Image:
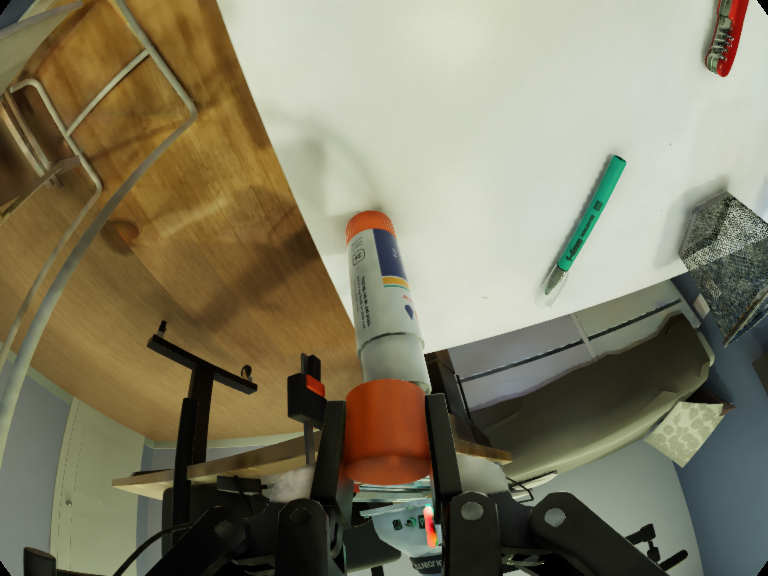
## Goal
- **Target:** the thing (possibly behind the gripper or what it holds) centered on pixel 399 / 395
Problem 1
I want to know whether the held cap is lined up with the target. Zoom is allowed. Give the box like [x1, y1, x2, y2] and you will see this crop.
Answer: [300, 330, 460, 490]
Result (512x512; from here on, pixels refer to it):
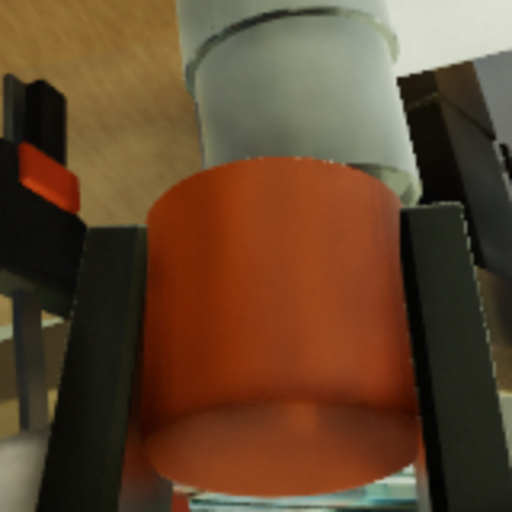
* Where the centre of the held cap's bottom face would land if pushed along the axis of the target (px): (269, 188)
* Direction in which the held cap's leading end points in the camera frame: [-0.03, -0.59, 0.80]
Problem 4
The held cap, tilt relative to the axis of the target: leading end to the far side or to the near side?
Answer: Far side
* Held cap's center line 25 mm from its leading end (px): (285, 454)
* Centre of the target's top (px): (318, 210)
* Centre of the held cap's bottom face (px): (276, 233)
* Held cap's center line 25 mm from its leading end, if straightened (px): (314, 464)
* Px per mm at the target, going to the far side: 3.3
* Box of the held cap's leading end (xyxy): [144, 154, 406, 297]
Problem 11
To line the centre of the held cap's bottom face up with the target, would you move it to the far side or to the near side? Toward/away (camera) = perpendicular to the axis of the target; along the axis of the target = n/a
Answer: Far side
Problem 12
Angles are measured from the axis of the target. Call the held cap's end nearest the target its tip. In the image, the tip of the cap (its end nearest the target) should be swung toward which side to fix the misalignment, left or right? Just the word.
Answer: left
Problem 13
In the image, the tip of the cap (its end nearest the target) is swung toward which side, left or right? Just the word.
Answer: right
